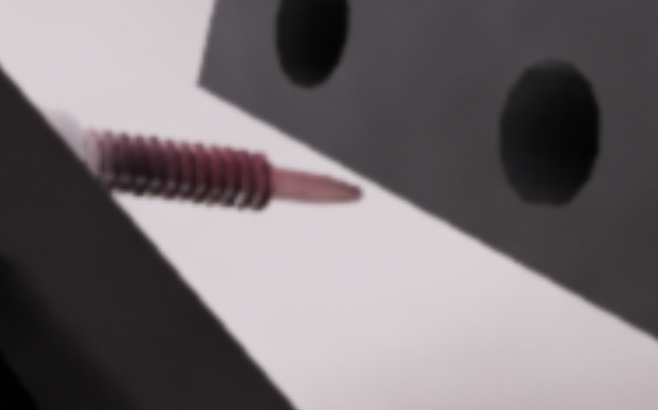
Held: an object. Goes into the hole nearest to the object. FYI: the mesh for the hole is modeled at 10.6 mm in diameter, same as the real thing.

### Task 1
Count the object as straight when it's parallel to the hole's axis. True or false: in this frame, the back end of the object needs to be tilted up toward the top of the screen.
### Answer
False
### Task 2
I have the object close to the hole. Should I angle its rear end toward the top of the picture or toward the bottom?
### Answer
Bottom
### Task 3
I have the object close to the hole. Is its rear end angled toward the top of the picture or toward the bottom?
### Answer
Top
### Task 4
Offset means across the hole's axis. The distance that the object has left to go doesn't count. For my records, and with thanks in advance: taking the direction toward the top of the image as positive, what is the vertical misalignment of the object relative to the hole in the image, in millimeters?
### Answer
-5.0 mm
